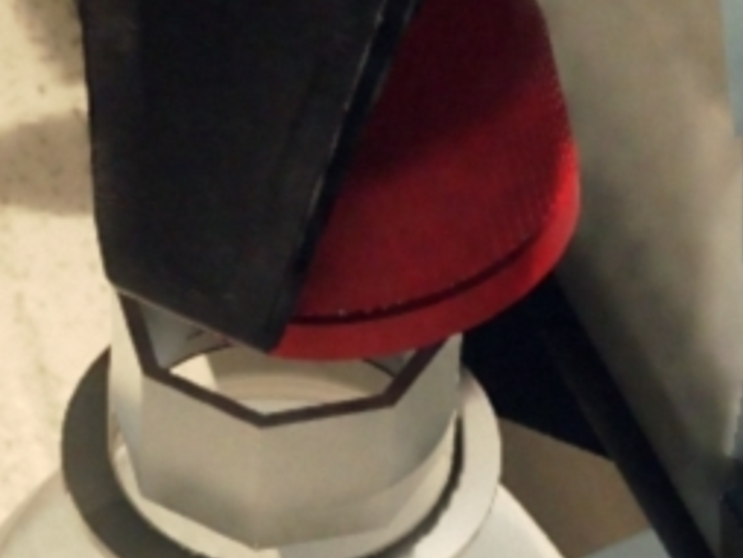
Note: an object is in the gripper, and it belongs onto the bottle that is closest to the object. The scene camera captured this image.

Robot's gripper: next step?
Tilt the object's top 12° right and 6° towards the camera, pivoting on its leading end. Shift the object 5.7 mm left and 1.1 mm towards the camera. Then guide it straight on.
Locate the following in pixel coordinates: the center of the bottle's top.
(285, 299)
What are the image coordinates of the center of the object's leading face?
(367, 220)
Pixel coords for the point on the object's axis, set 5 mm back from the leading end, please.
(355, 166)
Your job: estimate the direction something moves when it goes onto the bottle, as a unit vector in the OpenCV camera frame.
[-0.04, 0.64, 0.77]
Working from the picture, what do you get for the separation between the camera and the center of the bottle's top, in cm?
32.9 cm
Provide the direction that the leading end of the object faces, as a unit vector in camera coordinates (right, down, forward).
[0.16, 0.72, 0.68]
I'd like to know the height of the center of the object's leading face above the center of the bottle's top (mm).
7.3 mm
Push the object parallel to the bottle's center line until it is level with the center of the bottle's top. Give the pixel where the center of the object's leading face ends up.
(364, 291)
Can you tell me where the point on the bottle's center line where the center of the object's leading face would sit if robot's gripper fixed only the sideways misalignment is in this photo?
(287, 228)
